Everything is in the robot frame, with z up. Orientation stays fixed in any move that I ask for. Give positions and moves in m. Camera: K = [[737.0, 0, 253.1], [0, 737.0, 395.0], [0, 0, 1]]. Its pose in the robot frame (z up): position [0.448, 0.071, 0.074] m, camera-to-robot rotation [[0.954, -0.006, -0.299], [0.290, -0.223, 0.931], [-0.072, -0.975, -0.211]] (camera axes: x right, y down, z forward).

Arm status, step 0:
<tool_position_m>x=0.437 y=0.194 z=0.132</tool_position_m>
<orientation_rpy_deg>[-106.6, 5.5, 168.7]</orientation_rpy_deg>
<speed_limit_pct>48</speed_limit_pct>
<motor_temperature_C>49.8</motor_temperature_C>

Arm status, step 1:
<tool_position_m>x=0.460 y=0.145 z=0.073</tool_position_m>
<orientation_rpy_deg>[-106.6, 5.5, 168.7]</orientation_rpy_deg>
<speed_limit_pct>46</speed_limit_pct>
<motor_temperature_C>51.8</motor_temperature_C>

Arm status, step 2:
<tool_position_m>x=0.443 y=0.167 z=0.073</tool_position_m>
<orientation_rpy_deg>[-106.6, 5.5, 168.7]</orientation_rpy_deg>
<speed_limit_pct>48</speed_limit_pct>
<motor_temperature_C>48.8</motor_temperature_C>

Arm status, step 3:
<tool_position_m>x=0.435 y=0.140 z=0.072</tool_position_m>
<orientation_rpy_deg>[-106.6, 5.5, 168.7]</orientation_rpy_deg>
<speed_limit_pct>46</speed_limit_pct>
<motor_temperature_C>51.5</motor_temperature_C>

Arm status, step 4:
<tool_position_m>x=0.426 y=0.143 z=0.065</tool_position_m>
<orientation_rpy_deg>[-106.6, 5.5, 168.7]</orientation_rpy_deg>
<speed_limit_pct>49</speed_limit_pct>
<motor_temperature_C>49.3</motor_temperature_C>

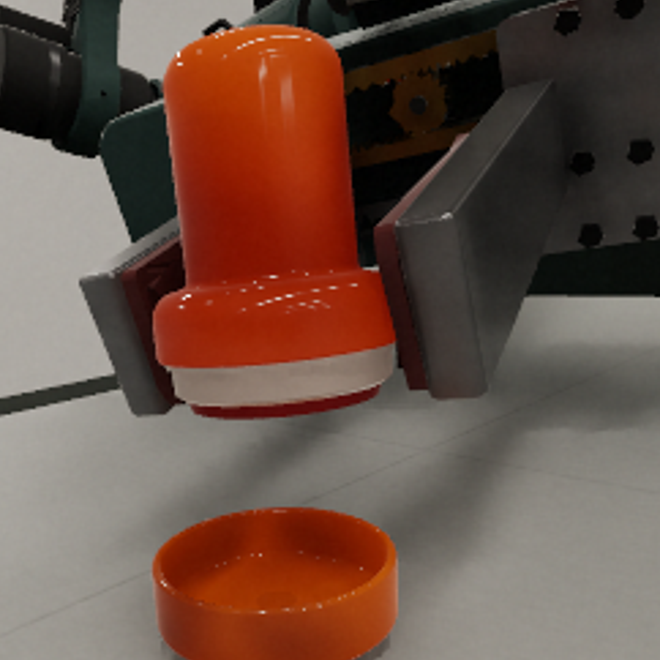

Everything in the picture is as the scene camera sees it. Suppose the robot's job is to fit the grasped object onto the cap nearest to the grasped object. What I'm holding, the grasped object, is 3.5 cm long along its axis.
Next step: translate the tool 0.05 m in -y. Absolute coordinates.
x=0.426 y=0.093 z=0.065
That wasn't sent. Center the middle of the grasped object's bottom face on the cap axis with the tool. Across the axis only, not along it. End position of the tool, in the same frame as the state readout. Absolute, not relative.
x=0.425 y=0.137 z=0.065
